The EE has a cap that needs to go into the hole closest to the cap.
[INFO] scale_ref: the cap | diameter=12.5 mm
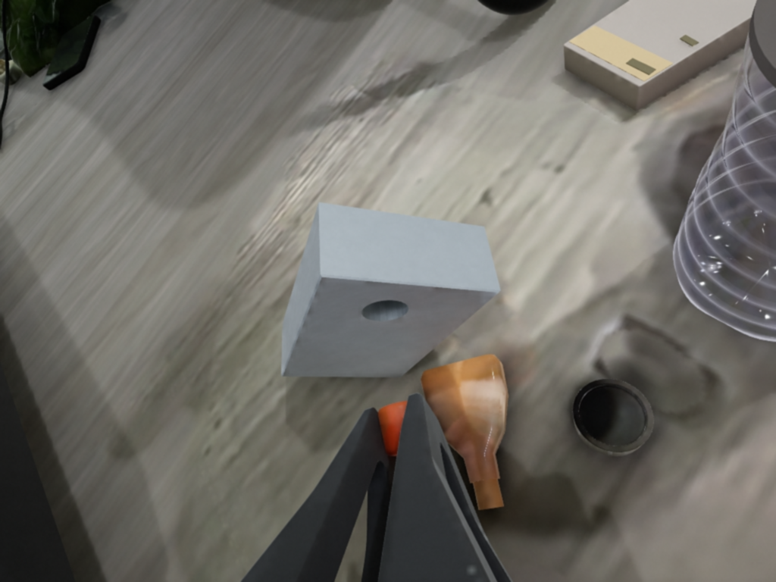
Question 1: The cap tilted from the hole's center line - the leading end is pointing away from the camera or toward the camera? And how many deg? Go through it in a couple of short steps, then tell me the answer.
If it were straight, the cap would be seen about 77° from end-on
It's seen about 80° from end-on
Its rear end leans 80 - 77 = 3° away from the camera, so its leading end points toward the camera
Answer: 3° toward

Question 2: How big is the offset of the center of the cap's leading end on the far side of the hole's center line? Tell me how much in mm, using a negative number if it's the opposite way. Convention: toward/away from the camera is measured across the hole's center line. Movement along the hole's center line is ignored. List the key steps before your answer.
Leading end at (397, 405), hole at (385, 311)
Gap along the axis ≈ 27.7 mm
Pushed straight in, it lands at (388, 321)
Its miss has a component of 10.2 px away from the camera
Scale that way ≈ 1.3 px/mm
Offset = 10.2 / 1.3 = 7.8 mm
Answer: +7.8
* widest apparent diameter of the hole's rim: 47 px
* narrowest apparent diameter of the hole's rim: 20 px
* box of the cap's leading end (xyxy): [377, 399, 418, 411]
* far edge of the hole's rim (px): (386, 320)
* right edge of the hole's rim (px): (408, 308)
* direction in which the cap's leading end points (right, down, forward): [-0.20, -0.88, 0.43]
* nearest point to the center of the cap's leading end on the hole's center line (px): (394, 399)
